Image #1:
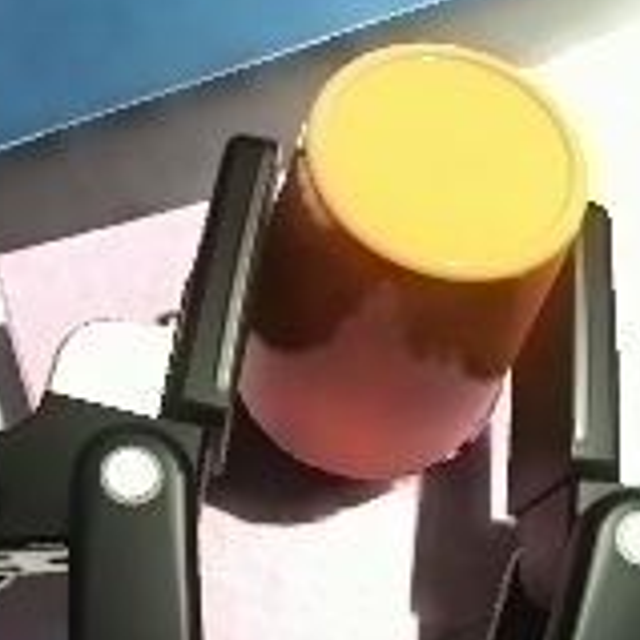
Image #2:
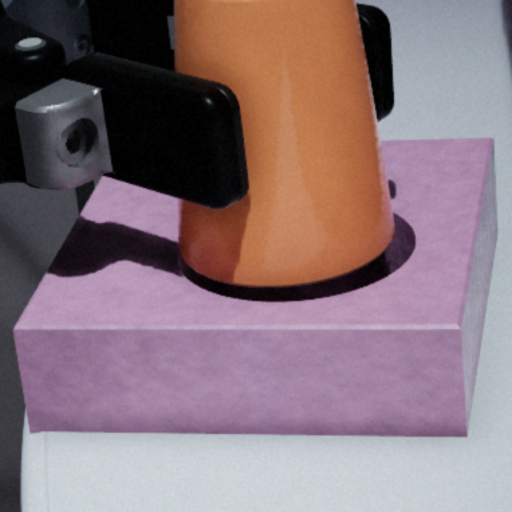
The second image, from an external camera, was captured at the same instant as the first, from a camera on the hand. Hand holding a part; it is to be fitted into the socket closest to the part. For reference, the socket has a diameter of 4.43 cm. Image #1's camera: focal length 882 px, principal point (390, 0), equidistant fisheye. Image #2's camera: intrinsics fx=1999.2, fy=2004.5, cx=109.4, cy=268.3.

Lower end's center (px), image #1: (365, 353)
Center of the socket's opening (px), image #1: (367, 342)
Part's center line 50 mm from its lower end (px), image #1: (445, 165)
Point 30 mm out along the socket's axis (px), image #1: (403, 249)
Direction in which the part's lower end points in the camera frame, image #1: [-0.19, 0.72, 0.67]
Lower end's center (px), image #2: (286, 237)
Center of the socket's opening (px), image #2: (295, 247)
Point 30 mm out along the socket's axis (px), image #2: (281, 96)
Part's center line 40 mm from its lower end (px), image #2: (267, 36)
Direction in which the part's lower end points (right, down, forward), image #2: [0.13, 0.88, 0.45]
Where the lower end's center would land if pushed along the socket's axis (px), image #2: (287, 244)
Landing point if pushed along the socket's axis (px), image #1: (363, 356)
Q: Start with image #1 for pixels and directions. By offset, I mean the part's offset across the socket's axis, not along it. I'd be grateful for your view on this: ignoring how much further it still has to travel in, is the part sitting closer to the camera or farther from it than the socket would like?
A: closer
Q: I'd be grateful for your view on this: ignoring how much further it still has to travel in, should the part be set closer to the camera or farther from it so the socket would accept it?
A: farther
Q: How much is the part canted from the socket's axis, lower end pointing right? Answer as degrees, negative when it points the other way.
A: -1
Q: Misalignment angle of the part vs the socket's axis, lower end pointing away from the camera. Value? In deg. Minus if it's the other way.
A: -1
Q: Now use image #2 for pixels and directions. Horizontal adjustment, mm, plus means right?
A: 1.6 mm
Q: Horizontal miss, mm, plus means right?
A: -1.6 mm
